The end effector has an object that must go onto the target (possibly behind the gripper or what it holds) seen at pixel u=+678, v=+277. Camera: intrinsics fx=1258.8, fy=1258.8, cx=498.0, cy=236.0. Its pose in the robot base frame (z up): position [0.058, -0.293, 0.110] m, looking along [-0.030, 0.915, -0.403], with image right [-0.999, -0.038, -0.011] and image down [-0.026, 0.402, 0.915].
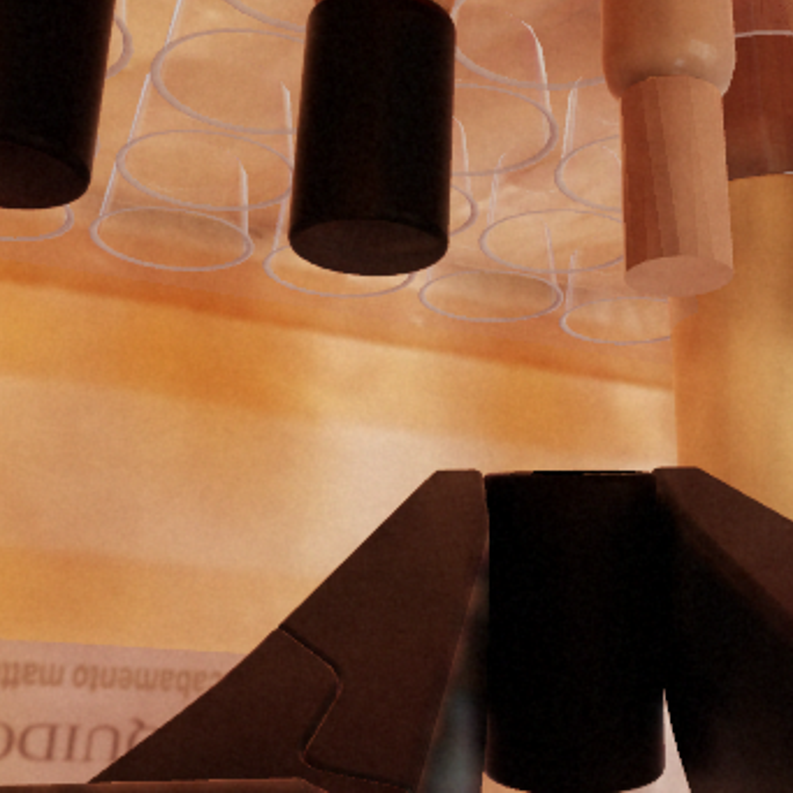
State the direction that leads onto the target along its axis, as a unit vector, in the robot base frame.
[0.00, 0.00, -1.00]

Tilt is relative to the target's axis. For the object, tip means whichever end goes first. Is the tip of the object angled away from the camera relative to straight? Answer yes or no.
no

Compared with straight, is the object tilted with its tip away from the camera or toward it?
It's tilted with its tip toward the camera.

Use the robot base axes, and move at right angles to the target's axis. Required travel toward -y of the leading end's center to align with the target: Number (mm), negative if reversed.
-13

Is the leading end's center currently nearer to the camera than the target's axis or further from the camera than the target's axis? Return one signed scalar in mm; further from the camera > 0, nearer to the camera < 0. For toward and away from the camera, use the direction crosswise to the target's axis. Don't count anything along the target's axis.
-15

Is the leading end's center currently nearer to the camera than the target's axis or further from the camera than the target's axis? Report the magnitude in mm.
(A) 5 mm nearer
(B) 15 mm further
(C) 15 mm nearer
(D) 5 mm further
C

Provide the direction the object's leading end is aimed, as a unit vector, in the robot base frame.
[0.03, -0.25, -0.97]

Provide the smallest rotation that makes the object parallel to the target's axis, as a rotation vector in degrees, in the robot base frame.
[15, 2, 0]
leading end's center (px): (569, 472)
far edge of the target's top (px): (677, 296)
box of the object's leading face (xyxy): [481, 470, 657, 474]
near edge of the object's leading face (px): (564, 474)
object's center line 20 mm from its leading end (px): (574, 723)
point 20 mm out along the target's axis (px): (688, 473)
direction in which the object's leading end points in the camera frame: [-0.01, -0.99, 0.16]
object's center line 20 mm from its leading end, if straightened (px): (572, 729)
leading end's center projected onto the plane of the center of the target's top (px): (566, 218)
